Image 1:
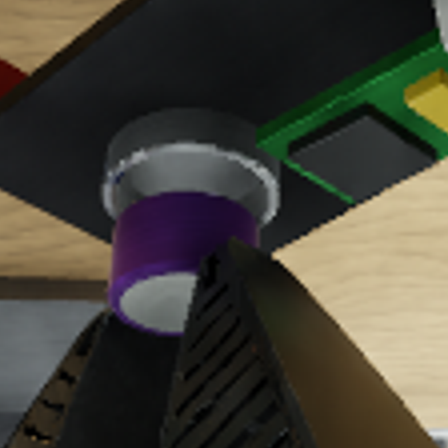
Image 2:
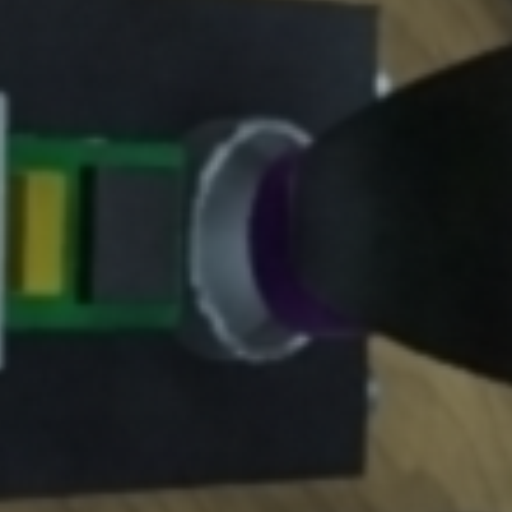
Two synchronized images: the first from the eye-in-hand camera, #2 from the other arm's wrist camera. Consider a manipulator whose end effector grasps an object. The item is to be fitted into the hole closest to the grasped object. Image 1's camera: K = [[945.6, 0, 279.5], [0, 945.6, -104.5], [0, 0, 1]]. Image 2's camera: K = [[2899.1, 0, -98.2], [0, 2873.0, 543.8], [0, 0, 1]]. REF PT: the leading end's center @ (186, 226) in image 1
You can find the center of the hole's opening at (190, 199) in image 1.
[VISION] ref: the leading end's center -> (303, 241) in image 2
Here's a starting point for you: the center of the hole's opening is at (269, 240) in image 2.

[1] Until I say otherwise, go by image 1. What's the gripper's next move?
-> Tilt the object's back end 2.0° to the near side, pivoting on its leading end. Then push it straight in.
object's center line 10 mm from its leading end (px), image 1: (183, 304)
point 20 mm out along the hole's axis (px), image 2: (445, 241)
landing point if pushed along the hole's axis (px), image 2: (271, 240)
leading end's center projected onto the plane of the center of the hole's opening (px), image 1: (189, 200)
